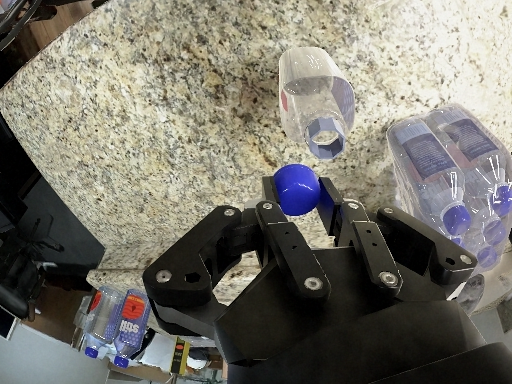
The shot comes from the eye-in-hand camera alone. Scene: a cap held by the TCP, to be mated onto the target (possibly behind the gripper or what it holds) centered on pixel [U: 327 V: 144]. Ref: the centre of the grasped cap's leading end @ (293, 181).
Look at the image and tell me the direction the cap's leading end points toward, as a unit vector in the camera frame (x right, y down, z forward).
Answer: [-0.04, -0.67, 0.74]
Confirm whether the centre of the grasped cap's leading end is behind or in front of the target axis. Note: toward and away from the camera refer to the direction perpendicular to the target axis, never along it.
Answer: Behind
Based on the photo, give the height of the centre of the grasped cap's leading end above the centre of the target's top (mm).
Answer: 17.9
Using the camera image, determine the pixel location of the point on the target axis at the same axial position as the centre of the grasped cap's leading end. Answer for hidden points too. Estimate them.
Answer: (331, 159)
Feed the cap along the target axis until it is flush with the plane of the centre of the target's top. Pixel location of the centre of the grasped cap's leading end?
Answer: (292, 165)
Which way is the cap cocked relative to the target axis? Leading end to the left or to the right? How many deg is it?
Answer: 6° left
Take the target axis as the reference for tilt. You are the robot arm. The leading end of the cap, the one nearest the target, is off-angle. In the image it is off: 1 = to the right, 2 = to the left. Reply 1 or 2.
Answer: 2
